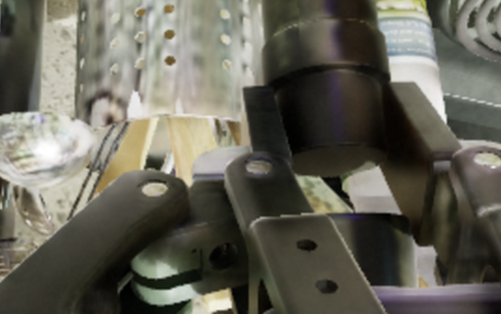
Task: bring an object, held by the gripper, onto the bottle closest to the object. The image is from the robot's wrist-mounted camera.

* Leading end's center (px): (339, 220)
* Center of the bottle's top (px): (333, 162)
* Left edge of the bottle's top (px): (279, 167)
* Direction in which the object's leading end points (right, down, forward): [-0.01, -0.97, 0.23]
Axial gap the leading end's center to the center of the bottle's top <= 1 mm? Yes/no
No
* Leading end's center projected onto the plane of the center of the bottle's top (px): (332, 154)
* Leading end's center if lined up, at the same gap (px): (339, 226)
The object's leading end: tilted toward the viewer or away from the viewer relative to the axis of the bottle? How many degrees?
Toward, 6°
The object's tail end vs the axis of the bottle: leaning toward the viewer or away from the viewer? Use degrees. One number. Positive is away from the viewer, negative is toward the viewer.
6
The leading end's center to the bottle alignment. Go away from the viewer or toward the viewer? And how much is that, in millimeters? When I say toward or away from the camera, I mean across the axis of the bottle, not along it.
Away, 5.7 mm
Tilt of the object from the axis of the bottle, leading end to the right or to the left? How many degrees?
Right, 2°
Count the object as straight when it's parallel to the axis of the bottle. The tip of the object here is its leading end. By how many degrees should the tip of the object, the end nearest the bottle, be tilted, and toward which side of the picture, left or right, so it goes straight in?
2° to the left
